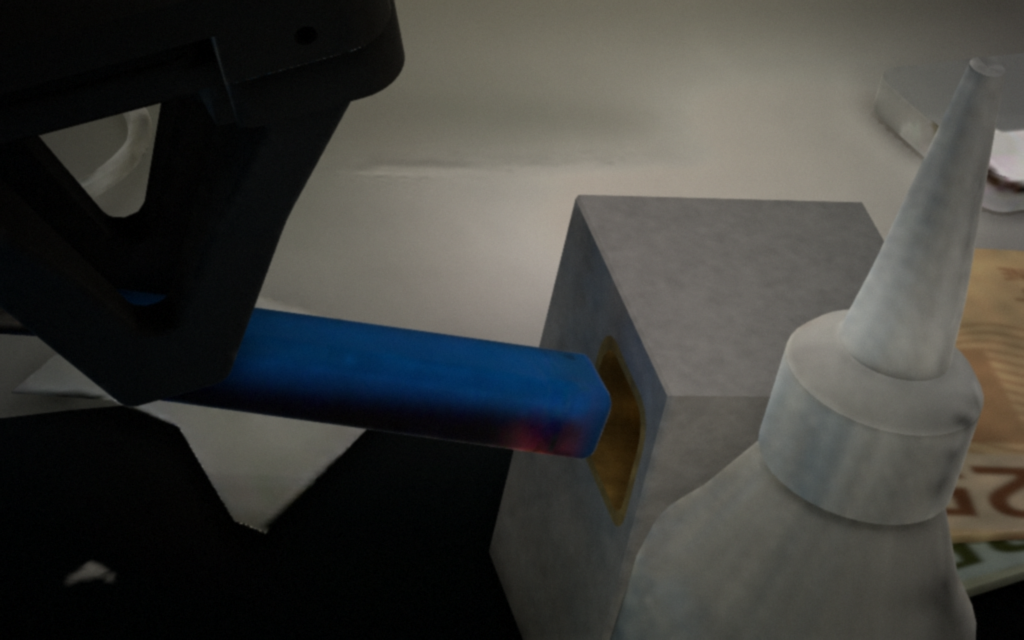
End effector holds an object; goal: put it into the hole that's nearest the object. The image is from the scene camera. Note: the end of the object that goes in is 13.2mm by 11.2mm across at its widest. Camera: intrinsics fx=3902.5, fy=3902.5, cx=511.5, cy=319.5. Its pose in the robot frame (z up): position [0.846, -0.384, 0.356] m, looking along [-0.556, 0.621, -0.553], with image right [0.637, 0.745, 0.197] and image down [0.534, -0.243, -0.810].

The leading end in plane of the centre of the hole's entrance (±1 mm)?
no
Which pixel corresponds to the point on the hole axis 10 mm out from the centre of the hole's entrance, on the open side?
(544, 427)
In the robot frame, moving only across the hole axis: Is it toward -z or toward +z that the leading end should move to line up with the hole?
-z
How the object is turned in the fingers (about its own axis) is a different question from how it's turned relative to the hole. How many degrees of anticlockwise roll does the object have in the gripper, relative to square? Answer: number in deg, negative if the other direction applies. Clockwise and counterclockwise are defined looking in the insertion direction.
+13.0
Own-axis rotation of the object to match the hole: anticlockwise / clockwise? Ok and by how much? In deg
clockwise, 5.8°
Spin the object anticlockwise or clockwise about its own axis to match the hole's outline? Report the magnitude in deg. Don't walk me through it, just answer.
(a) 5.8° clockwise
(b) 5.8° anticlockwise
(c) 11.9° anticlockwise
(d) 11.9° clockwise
a
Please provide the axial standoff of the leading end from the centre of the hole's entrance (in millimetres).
4 mm
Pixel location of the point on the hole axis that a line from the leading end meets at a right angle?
(583, 428)
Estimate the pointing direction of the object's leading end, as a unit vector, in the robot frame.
[0.41, 0.90, -0.16]
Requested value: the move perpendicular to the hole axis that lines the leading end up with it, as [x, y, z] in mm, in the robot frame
[-1.7, 0.8, -5.0]
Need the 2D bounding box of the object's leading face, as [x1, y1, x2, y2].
[570, 357, 619, 457]
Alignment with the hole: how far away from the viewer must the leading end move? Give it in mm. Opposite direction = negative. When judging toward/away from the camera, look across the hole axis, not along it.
+5
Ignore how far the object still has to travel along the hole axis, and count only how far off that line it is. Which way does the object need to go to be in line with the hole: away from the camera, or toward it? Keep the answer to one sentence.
It needs to go away from the camera.
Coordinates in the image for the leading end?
(595, 407)
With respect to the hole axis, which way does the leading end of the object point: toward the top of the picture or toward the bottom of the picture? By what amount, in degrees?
down, 6.6°
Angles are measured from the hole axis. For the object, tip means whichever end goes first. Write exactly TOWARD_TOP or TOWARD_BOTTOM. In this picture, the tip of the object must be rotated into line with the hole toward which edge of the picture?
TOWARD_TOP
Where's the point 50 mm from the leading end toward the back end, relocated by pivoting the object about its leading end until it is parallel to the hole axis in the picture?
(240, 404)
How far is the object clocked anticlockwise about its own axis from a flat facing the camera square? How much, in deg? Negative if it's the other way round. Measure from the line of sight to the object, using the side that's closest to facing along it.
-28.0
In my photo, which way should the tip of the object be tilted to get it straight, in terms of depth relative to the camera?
Toward the camera
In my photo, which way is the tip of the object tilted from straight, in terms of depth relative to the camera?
Away from the camera
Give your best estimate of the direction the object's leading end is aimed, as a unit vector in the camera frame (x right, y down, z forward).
[0.90, 0.13, 0.42]
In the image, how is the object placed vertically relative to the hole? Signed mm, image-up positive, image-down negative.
+3 mm
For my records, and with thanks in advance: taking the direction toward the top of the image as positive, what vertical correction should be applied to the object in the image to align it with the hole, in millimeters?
-3 mm
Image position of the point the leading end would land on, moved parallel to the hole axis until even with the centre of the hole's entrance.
(624, 407)
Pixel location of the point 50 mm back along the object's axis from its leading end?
(256, 360)
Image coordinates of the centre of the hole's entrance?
(612, 428)
